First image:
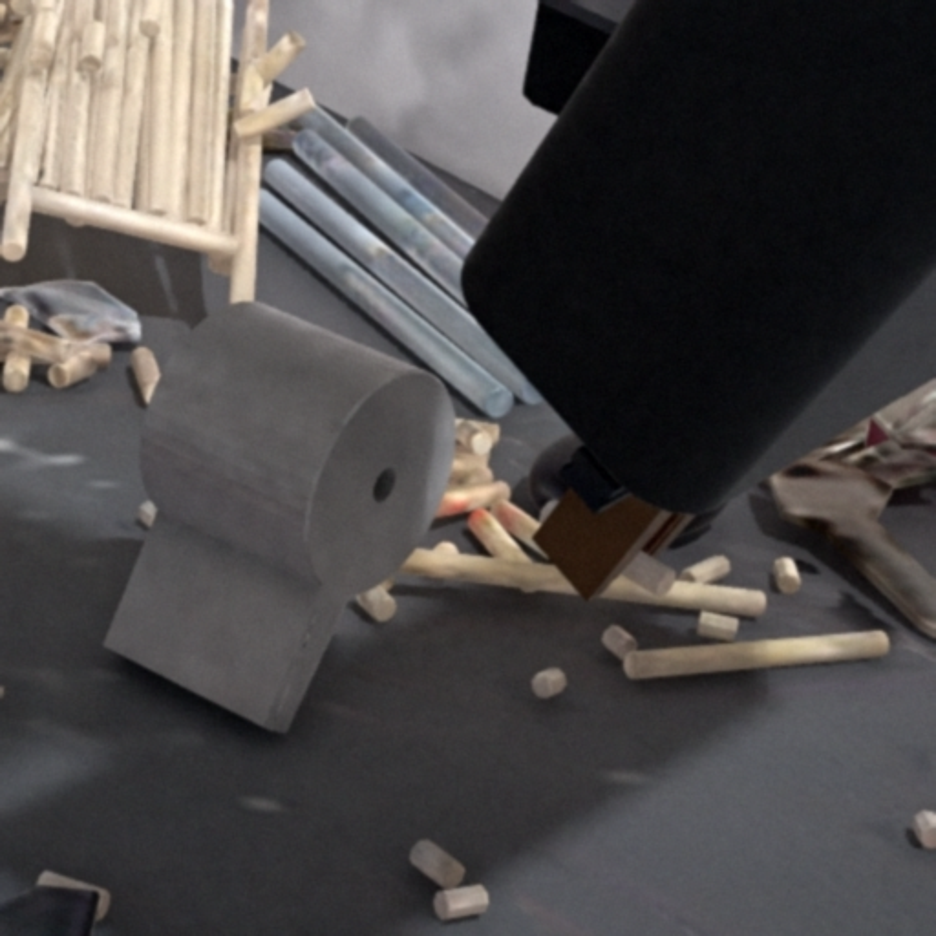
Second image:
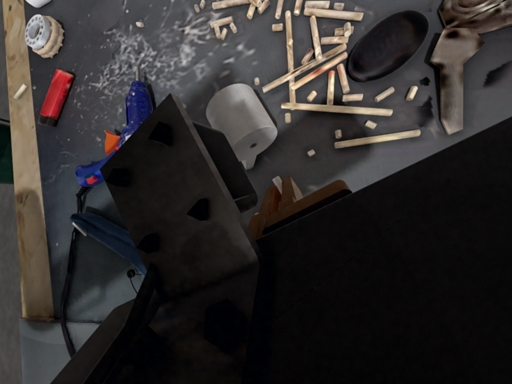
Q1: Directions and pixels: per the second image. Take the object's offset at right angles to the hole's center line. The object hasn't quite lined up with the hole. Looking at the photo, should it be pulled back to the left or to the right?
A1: It should be pulled back to the left.
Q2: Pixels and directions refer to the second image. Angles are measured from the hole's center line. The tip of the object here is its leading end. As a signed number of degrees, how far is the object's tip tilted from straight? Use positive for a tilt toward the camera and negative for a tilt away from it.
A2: +7°
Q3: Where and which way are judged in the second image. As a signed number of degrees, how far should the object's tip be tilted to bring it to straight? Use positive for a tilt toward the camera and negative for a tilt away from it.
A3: -7°
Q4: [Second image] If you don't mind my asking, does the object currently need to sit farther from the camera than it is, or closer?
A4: farther
